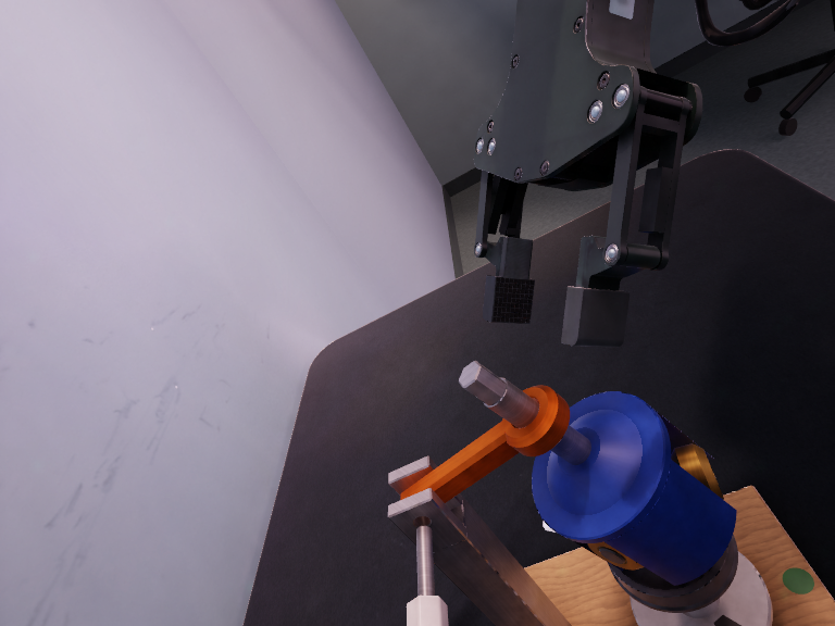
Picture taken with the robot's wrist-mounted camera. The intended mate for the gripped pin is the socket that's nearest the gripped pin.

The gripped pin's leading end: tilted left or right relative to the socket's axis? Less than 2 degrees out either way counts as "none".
none
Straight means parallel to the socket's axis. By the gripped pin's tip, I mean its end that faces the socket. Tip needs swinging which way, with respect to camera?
Away from the camera.
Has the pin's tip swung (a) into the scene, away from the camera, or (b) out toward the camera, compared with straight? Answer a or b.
b
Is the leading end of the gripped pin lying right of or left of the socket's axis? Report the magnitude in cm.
Right, 0.05 cm
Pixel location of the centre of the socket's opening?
(422, 522)
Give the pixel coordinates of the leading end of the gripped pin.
(423, 528)
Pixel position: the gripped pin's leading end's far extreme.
(424, 532)
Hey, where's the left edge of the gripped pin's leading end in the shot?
(416, 528)
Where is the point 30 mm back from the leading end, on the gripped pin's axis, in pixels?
(426, 609)
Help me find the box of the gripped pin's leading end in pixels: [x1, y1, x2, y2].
[416, 523, 431, 532]
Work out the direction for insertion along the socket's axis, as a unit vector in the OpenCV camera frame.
[-0.03, -0.54, 0.84]
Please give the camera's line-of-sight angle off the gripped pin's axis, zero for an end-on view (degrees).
60 degrees
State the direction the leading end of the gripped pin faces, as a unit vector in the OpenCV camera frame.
[-0.03, -0.61, 0.79]
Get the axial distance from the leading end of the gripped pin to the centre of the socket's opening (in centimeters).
0.32 cm
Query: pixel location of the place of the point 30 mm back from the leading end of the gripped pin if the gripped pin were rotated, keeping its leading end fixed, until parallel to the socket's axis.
(427, 604)
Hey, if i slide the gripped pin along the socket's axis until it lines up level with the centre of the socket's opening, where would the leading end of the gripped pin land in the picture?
(423, 521)
